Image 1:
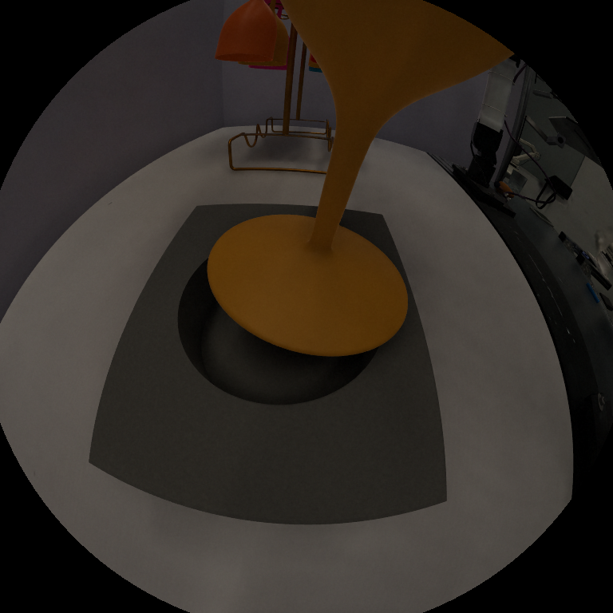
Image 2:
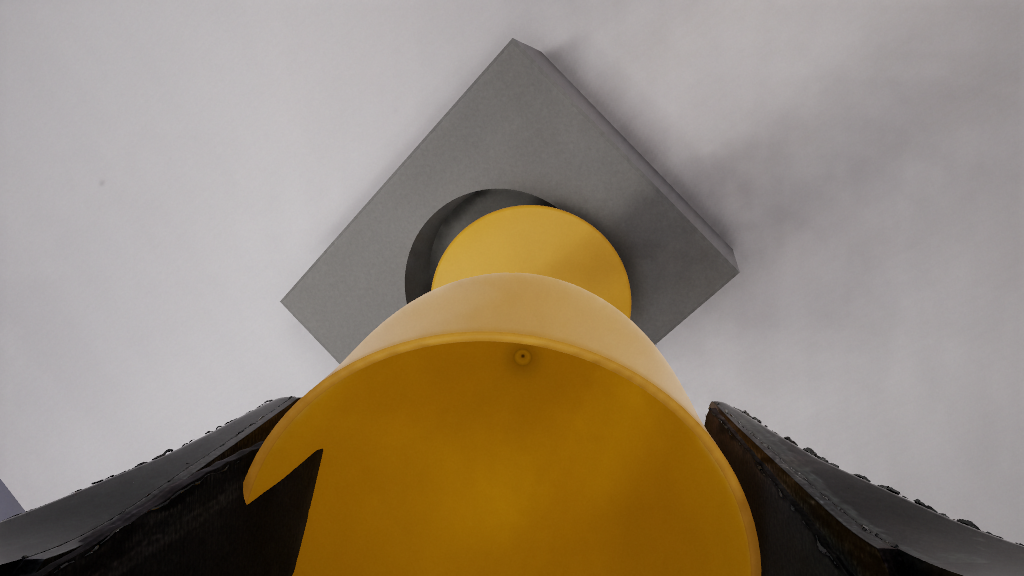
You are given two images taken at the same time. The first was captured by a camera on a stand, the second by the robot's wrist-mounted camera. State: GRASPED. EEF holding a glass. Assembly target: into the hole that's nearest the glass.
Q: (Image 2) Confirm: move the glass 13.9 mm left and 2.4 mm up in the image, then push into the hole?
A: Not yet. Swing the glass's rear end 10° left, pivoting on its leading end. Then make that move, and push it straight in.
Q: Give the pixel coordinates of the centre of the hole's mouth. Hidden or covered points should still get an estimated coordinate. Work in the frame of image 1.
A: [280, 295]
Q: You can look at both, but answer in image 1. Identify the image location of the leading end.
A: [313, 265]
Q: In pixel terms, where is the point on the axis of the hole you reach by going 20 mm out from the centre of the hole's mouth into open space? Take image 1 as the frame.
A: [279, 253]
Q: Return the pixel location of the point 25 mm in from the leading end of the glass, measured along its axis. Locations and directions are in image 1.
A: [332, 202]
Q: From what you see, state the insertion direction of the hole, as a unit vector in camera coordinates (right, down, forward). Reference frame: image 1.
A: [-0.07, 0.59, 0.81]
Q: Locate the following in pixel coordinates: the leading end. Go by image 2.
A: [530, 304]
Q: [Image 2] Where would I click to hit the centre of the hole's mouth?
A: [500, 291]
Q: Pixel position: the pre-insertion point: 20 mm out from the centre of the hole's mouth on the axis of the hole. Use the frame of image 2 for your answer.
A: [486, 303]
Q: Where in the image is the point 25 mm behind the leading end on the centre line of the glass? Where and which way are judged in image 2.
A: [527, 323]
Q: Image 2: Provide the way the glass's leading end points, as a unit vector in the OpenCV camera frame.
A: [0.06, -0.24, 0.97]
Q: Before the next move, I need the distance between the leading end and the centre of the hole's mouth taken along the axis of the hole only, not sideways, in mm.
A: 8.6
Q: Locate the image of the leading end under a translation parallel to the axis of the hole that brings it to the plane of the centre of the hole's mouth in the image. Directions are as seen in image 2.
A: [535, 299]
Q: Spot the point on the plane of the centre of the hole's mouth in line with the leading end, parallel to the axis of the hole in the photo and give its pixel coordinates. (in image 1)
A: [311, 281]
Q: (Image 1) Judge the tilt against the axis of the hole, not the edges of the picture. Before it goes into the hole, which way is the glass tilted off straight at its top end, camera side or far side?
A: Far side
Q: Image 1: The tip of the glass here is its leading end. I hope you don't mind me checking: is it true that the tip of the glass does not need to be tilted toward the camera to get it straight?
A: Yes
